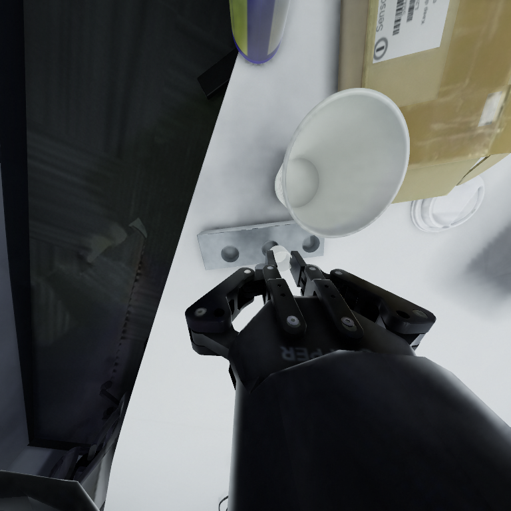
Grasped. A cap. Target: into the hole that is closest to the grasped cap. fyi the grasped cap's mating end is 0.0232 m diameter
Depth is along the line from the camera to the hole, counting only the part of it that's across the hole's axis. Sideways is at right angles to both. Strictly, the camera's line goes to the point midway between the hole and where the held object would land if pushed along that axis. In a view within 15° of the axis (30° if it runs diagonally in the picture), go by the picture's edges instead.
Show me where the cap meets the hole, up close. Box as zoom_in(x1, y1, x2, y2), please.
zoom_in(230, 190, 330, 290)
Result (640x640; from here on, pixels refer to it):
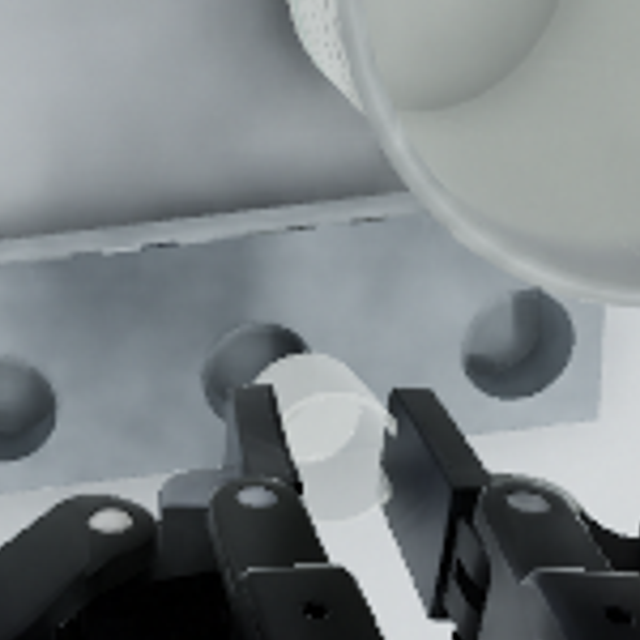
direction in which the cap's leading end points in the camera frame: [-0.02, -0.30, 0.95]
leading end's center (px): (305, 409)
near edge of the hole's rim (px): (235, 328)
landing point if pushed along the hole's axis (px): (282, 365)
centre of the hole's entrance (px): (259, 378)
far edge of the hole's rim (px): (282, 425)
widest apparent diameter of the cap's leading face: 120 px
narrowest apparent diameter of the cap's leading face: 112 px
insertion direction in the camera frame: [-0.06, -0.36, 0.93]

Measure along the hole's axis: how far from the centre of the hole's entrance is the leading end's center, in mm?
Unclear at this size: about 11 to 34 mm. A closer look would help.

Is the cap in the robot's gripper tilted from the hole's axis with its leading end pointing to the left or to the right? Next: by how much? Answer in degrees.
0°
